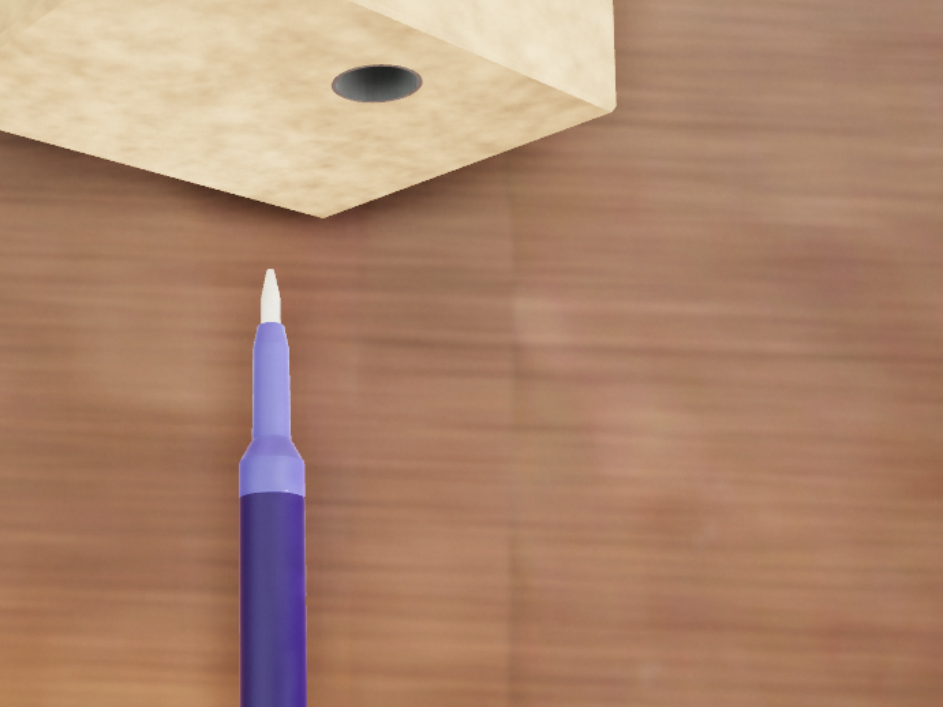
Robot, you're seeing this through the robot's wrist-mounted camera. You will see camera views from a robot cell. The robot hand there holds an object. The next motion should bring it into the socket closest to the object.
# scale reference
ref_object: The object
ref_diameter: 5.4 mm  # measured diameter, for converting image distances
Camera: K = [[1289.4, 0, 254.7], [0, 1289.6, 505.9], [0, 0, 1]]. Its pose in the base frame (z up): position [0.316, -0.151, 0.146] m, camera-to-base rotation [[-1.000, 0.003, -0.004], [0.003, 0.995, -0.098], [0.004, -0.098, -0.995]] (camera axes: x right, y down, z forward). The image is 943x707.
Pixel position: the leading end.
x=270, y=270
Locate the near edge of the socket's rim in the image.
x=378, y=66
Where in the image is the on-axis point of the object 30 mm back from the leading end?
x=272, y=621
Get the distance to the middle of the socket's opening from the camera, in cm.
11.9 cm
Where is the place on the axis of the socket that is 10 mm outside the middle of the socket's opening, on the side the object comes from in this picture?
x=378, y=195
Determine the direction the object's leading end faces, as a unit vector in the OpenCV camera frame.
[0.00, -0.97, 0.22]
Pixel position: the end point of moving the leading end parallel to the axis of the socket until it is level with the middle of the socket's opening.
x=269, y=76
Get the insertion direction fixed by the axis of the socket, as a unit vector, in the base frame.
[0.00, -1.00, 0.00]
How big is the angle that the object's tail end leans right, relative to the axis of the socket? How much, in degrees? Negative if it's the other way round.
0.4
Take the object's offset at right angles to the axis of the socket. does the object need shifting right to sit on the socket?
yes
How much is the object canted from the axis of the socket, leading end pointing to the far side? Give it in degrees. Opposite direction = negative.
7.2
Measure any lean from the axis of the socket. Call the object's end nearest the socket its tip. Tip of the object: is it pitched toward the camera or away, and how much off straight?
Away, 7.2°
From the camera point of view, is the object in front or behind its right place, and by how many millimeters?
In front, 2 mm
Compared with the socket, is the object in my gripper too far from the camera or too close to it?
It's too close to the camera.
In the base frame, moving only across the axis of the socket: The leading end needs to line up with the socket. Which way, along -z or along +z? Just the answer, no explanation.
-z
